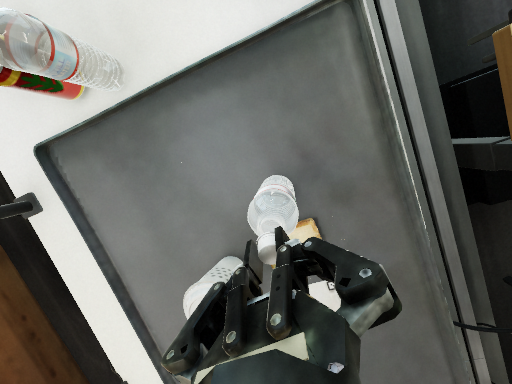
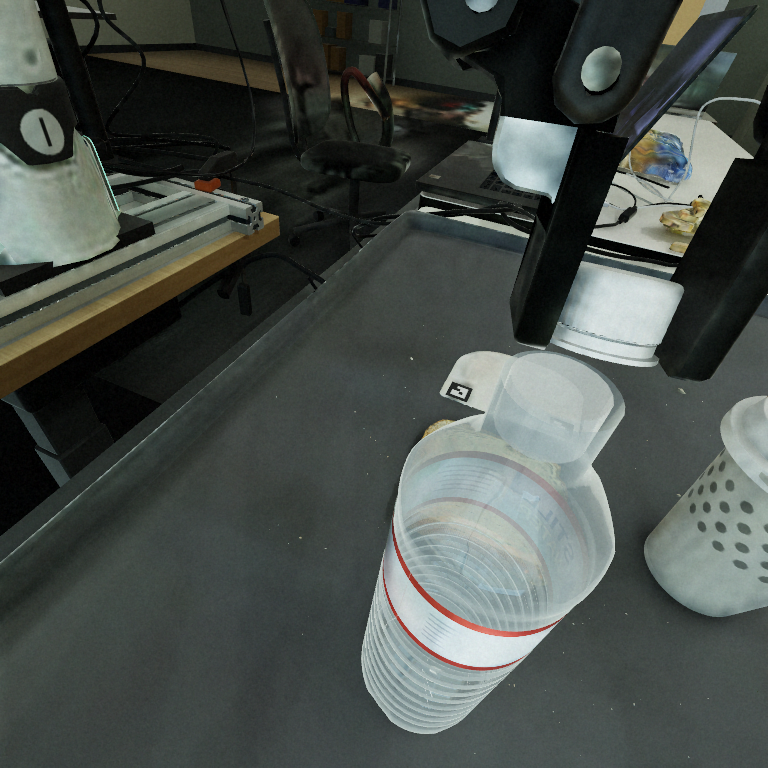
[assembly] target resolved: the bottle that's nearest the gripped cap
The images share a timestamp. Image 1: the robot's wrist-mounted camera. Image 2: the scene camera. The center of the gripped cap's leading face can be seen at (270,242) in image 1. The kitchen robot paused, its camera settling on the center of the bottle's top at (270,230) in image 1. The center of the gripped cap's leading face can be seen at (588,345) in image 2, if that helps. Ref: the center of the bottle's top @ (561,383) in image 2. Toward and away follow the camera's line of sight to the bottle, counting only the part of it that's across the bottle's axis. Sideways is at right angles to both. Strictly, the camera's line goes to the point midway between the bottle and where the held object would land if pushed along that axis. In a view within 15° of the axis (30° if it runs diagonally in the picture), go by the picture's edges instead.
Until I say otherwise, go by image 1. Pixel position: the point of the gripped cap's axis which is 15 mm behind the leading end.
(272,253)

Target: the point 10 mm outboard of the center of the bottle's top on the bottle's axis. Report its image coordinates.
(270,234)

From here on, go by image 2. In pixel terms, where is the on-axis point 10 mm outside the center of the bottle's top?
(579,346)

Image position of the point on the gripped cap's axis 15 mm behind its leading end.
(615,277)

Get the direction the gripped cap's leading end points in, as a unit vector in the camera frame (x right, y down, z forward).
[-0.19, 0.91, 0.38]

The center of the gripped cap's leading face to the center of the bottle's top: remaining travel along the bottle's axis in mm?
5.6 mm

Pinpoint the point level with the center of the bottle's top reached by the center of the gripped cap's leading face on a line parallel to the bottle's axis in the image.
(578,364)

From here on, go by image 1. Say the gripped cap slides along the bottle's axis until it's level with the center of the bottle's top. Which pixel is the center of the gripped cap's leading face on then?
(270,239)

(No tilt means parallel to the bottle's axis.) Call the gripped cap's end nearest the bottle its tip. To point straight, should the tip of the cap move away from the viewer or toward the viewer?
away

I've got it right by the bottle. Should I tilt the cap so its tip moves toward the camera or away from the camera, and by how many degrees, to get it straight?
Tip away from the camera, 16°

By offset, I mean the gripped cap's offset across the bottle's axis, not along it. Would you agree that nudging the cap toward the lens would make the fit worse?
No

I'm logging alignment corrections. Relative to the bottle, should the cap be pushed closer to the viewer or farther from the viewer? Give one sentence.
It should be pushed closer to the viewer.

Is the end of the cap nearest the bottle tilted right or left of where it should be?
left

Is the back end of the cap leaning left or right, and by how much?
Right, 10°

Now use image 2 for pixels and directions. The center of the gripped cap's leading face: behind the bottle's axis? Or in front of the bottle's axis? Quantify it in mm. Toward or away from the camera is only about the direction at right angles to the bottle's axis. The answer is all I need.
behind, 9.5 mm

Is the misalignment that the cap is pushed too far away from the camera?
Yes

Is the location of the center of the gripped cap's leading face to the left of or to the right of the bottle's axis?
right

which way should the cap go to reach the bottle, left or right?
left
